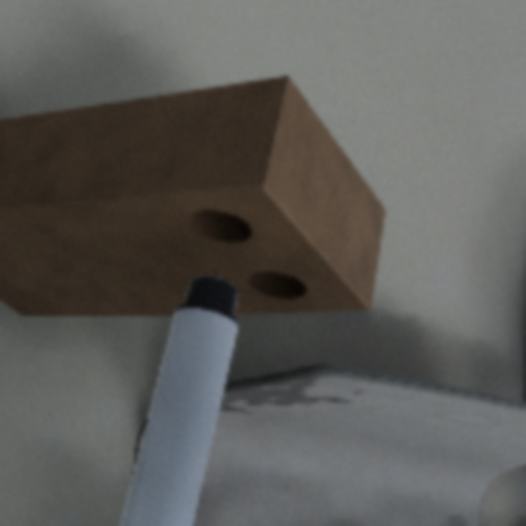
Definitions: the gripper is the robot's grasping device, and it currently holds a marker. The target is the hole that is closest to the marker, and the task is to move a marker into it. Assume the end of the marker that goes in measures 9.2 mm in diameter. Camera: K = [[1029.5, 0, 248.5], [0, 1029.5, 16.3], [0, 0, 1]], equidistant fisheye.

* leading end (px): [214, 285]
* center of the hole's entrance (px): [220, 226]
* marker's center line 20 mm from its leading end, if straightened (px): [183, 412]
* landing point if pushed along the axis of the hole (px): [233, 209]

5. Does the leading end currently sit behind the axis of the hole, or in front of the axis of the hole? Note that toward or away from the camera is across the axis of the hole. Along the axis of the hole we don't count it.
in front

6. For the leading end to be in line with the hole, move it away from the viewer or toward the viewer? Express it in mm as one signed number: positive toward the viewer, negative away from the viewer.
-7

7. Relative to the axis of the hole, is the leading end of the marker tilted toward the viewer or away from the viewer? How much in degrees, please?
toward, 1.2°

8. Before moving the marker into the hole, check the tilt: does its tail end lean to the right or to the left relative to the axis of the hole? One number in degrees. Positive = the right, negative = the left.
0.1

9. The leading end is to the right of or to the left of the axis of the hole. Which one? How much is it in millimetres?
right, 1 mm
